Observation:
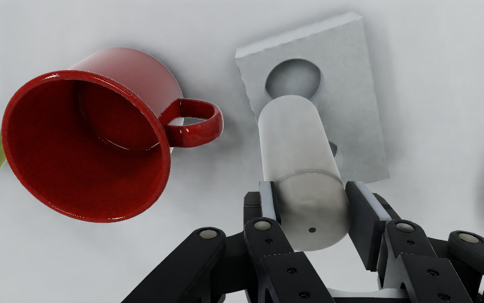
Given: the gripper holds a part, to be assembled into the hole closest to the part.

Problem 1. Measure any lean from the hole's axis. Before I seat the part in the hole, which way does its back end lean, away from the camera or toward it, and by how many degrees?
Away from the camera, by 11.0 degrees.
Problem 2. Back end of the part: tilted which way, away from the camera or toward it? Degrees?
Away from the camera, 11.0°
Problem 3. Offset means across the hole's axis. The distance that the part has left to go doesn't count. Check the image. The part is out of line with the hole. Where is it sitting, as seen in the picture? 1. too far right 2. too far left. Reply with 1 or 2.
2
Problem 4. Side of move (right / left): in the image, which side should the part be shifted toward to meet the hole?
Right
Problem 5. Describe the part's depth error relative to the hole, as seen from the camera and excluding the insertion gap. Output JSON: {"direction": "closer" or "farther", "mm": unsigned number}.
{"direction": "farther", "mm": 14.2}
